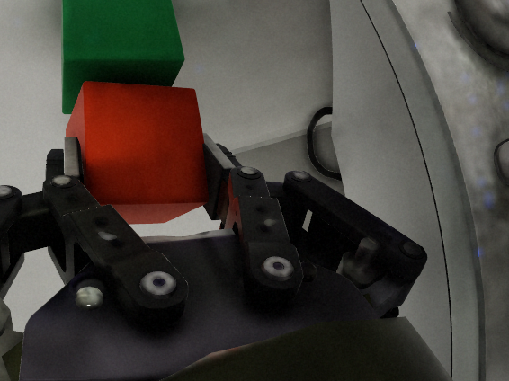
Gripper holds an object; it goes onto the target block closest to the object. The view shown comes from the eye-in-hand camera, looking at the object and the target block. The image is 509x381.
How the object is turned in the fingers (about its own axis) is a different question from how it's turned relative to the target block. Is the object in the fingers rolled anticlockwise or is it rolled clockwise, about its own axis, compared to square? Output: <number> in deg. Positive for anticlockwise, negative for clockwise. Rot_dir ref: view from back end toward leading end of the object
-9.3
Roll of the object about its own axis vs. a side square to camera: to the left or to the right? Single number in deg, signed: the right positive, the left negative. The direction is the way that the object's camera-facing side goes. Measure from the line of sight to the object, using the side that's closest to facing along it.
18.6
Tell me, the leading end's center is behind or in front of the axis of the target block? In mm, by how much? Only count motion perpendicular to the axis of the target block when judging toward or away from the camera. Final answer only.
10 mm behind
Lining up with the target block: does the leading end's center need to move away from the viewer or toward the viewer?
toward
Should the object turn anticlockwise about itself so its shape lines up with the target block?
yes
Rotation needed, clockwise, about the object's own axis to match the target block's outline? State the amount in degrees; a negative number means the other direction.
-7.2
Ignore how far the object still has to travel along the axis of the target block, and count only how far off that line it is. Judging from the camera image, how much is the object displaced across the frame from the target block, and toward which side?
3 mm toward the right
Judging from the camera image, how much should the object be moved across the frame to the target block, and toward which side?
3 mm toward the left
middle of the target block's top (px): x=118, y=90
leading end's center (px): x=125, y=109
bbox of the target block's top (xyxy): [61, 59, 186, 115]
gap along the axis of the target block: 5 mm
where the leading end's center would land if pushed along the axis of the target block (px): x=124, y=100
